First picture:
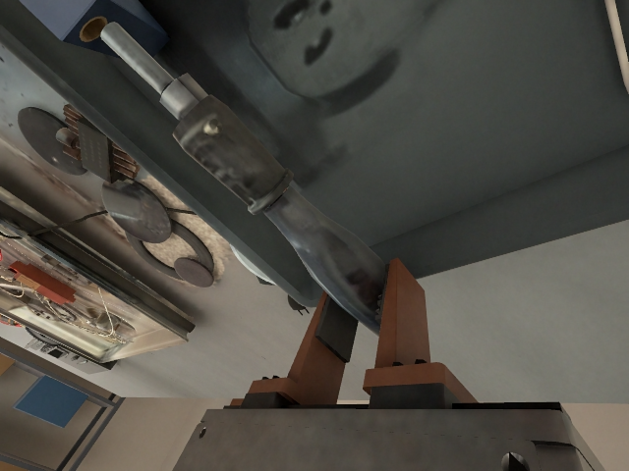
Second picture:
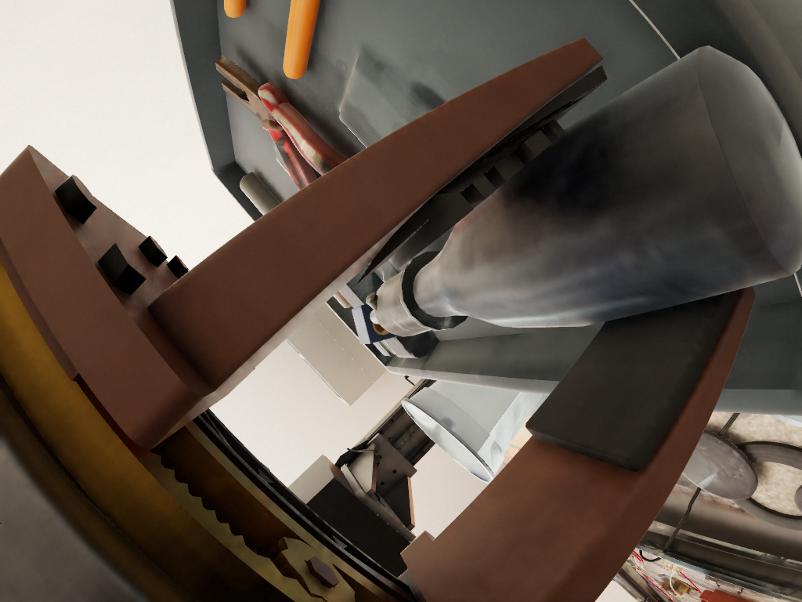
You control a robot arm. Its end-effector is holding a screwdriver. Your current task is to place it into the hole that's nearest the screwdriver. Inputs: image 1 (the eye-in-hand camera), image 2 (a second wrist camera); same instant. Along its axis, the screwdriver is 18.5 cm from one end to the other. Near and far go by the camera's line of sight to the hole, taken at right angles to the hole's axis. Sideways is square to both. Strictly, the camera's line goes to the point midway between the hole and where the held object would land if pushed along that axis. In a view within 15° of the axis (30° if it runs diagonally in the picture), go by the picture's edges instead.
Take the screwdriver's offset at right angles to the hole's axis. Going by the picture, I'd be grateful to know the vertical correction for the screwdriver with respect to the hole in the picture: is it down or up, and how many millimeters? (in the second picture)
Down, 4.3 mm
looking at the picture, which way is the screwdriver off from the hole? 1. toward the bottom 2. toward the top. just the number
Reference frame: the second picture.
2
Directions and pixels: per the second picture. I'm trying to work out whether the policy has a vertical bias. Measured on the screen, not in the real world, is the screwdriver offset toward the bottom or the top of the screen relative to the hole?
Top
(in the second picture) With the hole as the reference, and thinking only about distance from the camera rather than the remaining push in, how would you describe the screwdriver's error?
Closer to the camera than the target
